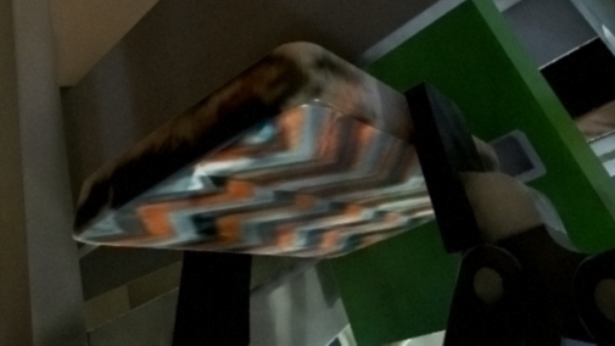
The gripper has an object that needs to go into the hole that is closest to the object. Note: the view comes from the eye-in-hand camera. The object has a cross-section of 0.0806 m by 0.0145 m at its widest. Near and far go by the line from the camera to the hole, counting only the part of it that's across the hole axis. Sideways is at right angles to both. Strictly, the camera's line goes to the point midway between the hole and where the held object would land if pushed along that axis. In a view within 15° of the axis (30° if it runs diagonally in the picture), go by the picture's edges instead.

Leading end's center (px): [411, 206]
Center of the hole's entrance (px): [443, 190]
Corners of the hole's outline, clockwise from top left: [370, 201], [513, 132], [538, 174], [385, 237]
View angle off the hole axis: 31°
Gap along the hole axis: 2.85 cm
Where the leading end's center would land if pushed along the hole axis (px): [443, 186]

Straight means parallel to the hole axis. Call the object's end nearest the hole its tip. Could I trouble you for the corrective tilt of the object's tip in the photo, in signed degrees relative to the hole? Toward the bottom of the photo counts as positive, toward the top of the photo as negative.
-19°

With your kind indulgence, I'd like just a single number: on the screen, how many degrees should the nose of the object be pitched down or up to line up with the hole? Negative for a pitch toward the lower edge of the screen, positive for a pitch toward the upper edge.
+19°
